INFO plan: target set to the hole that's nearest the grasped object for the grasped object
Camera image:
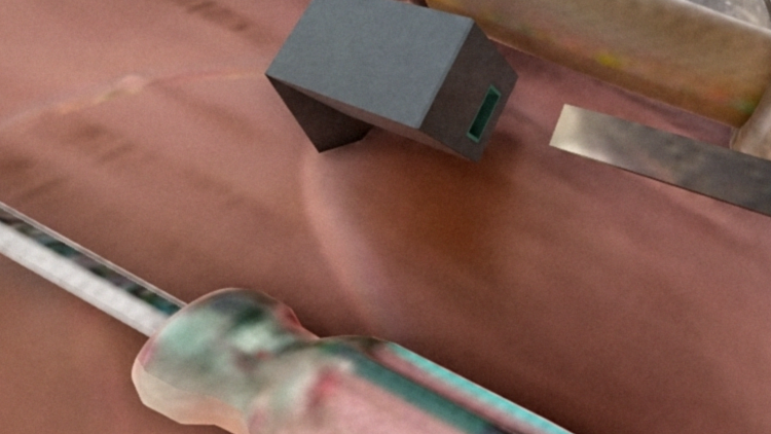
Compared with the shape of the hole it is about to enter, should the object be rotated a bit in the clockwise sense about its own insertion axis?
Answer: Yes

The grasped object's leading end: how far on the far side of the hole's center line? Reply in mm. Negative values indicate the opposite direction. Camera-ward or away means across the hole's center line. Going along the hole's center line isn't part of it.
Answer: +0.8

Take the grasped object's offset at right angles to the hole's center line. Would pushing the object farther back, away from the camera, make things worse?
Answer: Yes

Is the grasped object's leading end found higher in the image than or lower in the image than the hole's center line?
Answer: higher

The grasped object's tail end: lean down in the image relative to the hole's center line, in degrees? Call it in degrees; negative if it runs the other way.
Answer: -1

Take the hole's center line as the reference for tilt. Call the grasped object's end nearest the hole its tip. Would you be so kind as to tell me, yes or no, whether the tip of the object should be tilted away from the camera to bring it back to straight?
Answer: Yes

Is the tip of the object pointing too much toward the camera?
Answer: Yes

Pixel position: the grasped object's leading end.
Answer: [557, 124]

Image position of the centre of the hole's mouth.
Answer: [484, 113]

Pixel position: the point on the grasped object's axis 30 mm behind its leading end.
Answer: [714, 172]

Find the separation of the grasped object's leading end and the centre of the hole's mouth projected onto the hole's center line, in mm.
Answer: 15.6 mm

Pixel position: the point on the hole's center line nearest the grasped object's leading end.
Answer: [551, 135]

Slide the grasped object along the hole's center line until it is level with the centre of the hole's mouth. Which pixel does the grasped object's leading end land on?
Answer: [490, 103]
